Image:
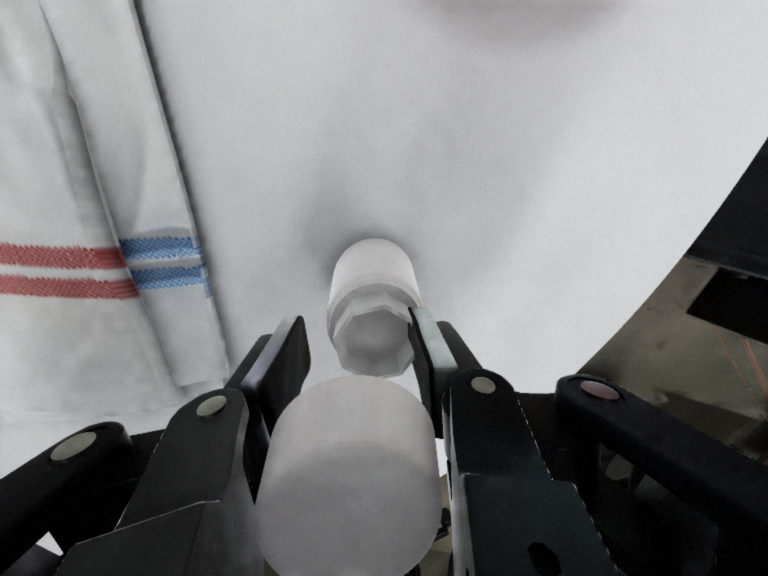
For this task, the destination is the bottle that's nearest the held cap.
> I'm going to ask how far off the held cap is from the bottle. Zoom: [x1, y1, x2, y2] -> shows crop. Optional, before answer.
[150, 176, 550, 576]
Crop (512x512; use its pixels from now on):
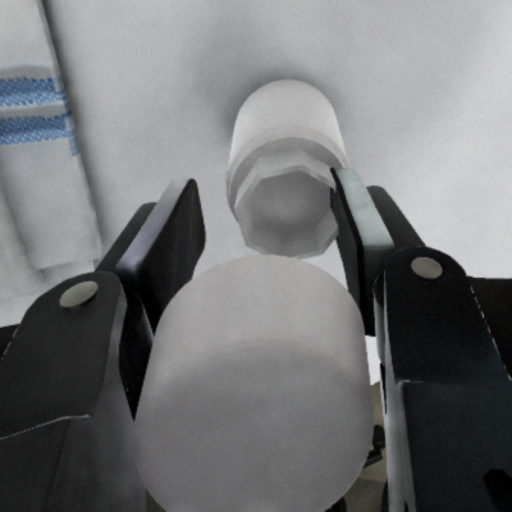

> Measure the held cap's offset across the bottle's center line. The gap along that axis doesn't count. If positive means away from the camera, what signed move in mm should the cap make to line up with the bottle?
-3.0 mm

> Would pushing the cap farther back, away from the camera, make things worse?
Yes

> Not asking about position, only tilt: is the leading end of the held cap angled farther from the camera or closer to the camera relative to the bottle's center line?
farther

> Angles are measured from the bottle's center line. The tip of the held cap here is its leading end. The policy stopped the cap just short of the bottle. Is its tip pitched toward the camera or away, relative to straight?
Its tip is pitched away from the camera.

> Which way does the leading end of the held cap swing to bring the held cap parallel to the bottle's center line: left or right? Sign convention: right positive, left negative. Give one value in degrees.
0
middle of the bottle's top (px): x=291, y=216
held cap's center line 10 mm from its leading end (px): x=258, y=417
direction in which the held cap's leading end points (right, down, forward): [-0.07, -0.25, 0.97]
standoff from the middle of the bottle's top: 34.3 mm
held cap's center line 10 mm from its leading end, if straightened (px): x=258, y=422
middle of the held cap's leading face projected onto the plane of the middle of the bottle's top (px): x=266, y=227
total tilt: 5°
